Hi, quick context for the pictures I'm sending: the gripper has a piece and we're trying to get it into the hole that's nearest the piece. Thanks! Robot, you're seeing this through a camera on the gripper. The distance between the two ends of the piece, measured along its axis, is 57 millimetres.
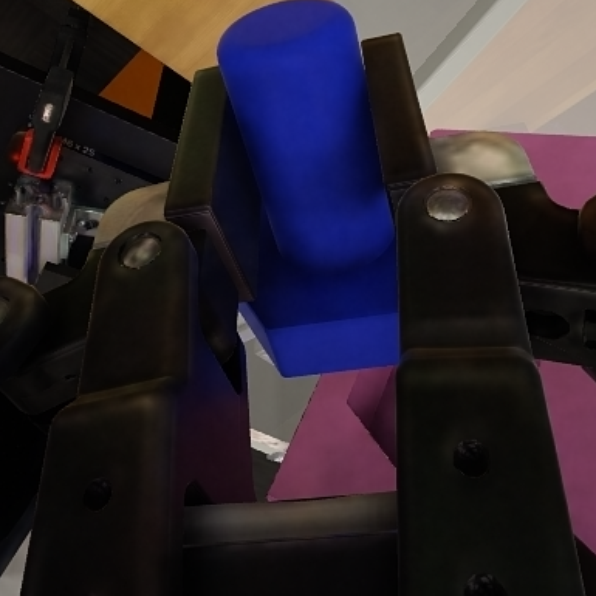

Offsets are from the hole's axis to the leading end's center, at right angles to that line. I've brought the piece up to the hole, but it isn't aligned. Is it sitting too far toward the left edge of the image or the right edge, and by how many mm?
The left edge, 5.9 mm
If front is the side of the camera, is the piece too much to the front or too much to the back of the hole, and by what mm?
Too much to the front, 5.1 mm.
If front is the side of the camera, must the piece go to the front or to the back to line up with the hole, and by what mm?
To the back, 5.1 mm.
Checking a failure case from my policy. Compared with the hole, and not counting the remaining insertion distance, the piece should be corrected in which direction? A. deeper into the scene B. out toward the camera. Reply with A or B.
A
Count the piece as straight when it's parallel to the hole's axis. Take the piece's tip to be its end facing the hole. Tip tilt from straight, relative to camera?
4° toward the camera.
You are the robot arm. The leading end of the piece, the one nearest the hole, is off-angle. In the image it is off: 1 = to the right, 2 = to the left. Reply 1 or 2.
2
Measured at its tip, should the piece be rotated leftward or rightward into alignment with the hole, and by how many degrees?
Rightward, 12°
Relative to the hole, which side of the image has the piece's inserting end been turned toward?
Left
